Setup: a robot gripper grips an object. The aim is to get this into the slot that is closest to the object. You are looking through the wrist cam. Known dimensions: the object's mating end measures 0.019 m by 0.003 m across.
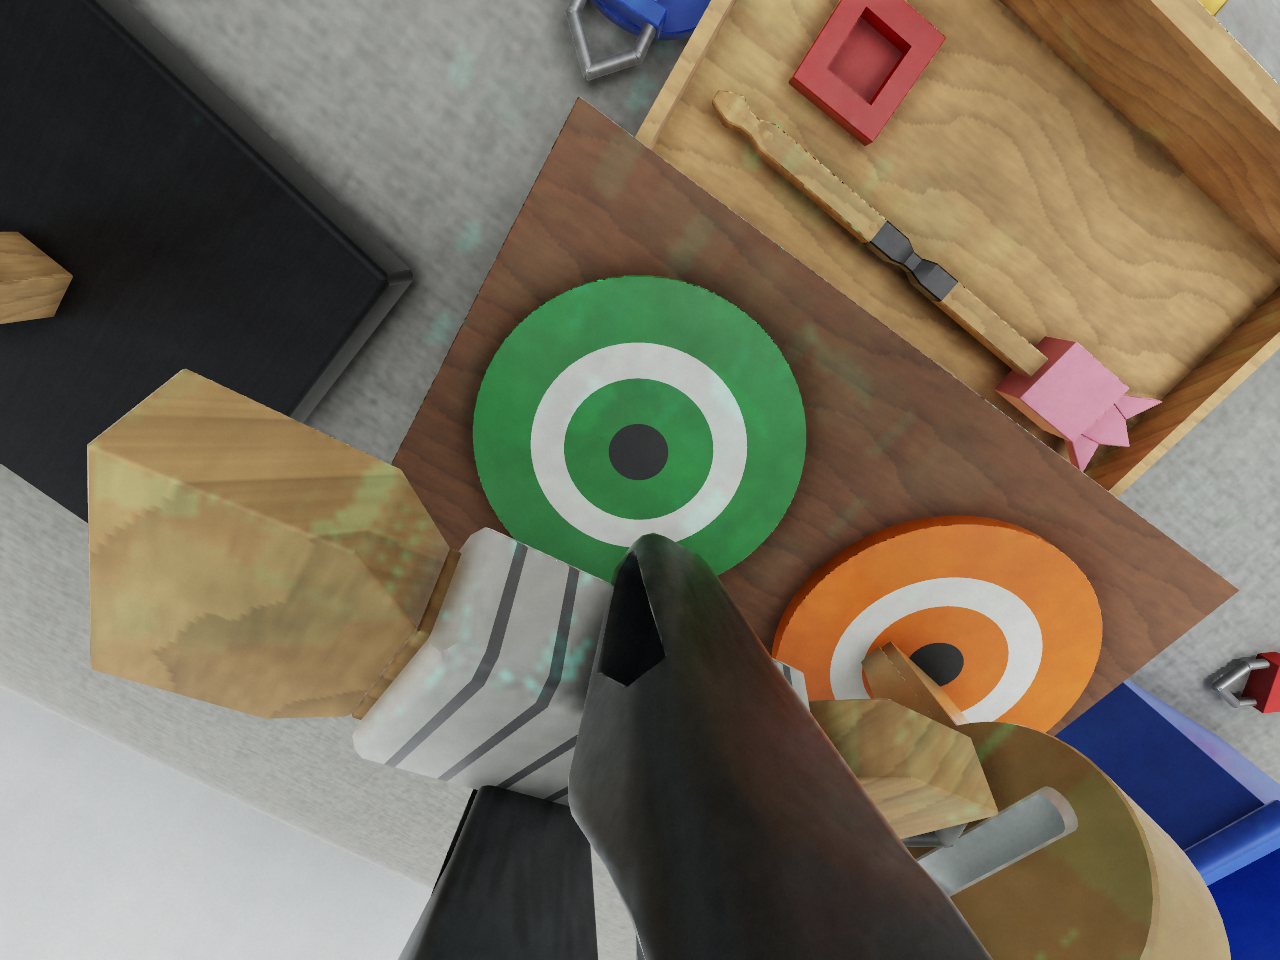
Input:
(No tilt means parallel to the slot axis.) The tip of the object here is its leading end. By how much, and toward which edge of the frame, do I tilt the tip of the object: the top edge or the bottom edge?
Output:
12° toward the bottom edge
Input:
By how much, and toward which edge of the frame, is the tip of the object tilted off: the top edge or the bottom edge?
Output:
12° toward the top edge
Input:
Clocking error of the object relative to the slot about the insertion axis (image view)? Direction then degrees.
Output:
CW 17 deg
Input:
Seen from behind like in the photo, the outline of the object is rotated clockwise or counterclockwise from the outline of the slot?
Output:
clockwise
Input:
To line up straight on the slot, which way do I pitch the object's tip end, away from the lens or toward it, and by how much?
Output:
Toward the lens, 5°
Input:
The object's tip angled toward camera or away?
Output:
away
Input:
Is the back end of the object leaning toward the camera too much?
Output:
Yes
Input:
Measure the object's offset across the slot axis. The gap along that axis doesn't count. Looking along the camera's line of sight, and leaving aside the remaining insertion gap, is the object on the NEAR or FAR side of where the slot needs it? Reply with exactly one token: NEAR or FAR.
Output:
FAR
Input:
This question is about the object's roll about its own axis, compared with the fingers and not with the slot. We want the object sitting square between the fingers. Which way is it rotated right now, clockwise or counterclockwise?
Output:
Right now it's rotated clockwise, by 18°.
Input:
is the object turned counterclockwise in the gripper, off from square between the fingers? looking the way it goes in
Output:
no
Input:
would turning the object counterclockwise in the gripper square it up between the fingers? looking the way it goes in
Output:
yes
